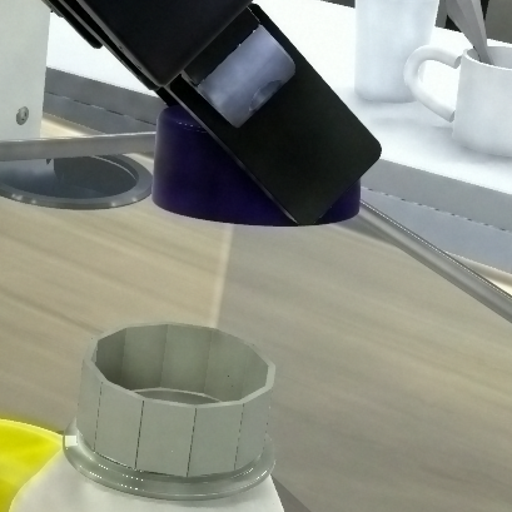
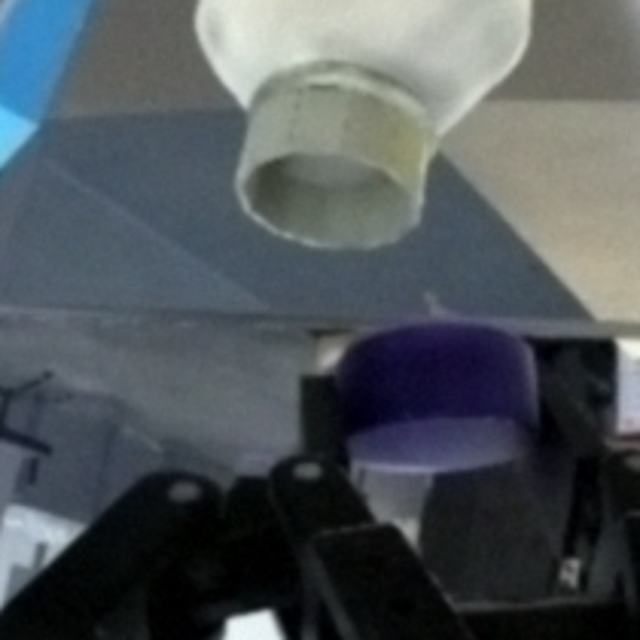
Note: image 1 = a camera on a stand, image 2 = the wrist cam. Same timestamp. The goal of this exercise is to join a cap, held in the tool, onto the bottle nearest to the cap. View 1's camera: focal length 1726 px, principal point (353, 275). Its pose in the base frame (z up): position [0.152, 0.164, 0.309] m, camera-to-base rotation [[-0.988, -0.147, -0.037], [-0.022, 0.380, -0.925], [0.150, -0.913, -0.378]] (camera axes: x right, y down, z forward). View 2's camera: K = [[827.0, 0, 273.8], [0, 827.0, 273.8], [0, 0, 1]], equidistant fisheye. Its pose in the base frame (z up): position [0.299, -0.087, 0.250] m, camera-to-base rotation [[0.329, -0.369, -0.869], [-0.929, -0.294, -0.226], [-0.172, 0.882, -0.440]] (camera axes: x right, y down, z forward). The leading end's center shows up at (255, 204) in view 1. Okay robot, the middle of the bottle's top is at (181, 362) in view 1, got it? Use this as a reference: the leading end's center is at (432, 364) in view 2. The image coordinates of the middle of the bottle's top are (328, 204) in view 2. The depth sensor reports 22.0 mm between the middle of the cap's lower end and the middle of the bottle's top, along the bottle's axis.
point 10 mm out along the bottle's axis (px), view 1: (187, 313)
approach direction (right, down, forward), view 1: [-0.15, 0.91, 0.38]
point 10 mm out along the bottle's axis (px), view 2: (320, 249)
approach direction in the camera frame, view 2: [0.17, -0.88, 0.44]
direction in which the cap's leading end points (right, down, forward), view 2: [0.01, -0.89, 0.46]
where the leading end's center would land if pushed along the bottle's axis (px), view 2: (441, 267)
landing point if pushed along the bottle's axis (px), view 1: (241, 305)
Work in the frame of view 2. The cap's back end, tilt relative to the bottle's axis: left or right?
right
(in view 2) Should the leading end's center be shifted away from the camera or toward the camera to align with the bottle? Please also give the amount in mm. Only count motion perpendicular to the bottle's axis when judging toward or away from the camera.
toward, 19.9 mm
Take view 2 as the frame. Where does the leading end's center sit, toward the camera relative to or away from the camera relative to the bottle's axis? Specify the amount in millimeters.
away, 19.9 mm
